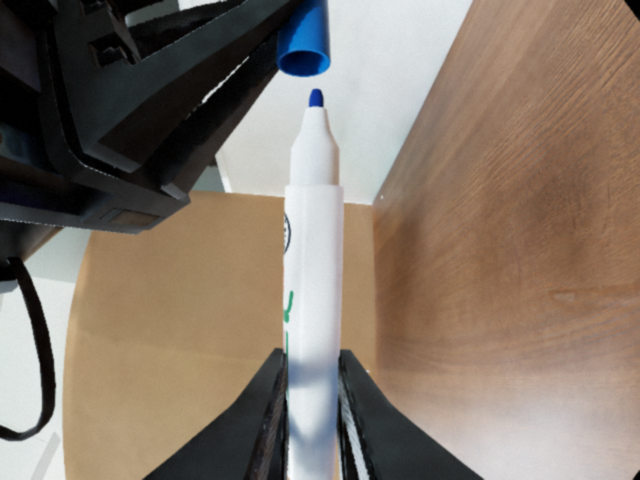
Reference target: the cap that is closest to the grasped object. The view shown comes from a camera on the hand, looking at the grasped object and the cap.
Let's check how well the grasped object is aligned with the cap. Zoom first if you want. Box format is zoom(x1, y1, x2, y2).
zoom(230, 30, 400, 200)
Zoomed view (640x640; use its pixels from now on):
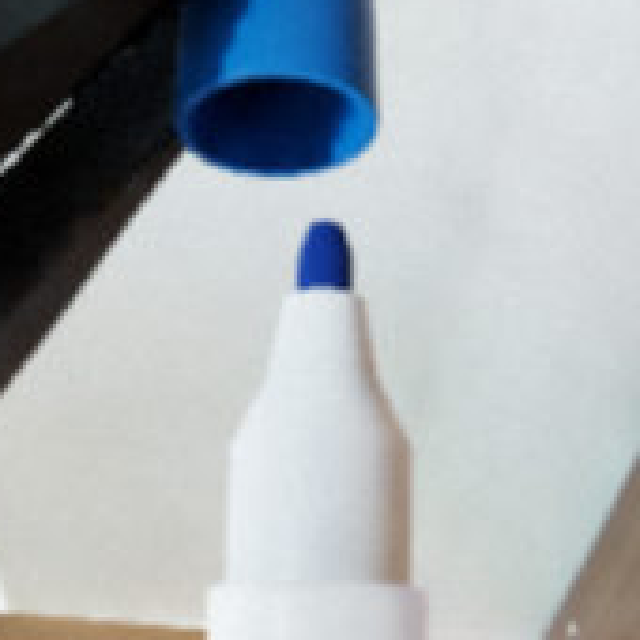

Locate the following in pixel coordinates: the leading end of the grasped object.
[326, 219]

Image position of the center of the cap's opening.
[276, 127]

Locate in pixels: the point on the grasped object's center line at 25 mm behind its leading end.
[318, 553]

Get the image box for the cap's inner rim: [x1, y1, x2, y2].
[187, 77, 366, 172]

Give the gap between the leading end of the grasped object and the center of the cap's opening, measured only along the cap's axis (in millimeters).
8.1 mm

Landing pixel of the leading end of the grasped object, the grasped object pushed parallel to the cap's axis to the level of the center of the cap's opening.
[325, 128]

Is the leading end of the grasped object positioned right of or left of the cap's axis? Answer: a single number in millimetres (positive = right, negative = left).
+3.6

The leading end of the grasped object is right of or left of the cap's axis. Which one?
Right

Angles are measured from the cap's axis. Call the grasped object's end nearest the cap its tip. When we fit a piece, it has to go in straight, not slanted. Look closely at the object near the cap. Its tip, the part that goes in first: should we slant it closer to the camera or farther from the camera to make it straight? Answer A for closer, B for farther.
B

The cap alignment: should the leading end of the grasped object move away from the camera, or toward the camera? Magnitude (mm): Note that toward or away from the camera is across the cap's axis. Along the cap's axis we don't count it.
Toward, 0.3 mm
